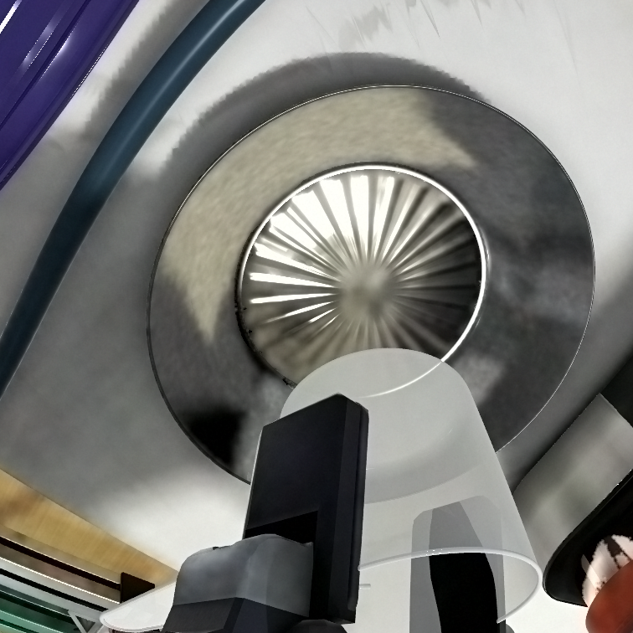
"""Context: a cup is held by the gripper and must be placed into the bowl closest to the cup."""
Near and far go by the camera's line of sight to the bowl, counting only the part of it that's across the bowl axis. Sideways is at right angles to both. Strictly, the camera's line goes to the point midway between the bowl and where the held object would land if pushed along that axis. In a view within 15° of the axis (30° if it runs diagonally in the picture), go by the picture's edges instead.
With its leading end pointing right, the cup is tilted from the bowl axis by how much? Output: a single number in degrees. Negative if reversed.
11
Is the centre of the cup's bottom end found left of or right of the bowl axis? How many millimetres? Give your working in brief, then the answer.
Leading end at (375, 414), bowl at (393, 330)
Gap along the axis ≈ 31.8 mm
Pushed straight in, it lands at (344, 348)
Its miss has a component of 52.3 px left
Scale that way ≈ 3.63 px/mm
Offset = 52.3 / 3.63 = 14.4 mm
Final answer: Left, 14.4 mm
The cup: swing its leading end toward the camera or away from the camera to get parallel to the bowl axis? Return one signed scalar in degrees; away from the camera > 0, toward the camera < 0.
8
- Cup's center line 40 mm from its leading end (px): (406, 574)
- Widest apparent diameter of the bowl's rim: 455 px
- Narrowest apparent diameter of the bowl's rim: 395 px
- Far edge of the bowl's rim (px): (464, 470)
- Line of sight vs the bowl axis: 32°
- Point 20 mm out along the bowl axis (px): (417, 366)
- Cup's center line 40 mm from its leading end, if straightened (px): (435, 545)
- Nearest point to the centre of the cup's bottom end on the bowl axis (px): (434, 392)
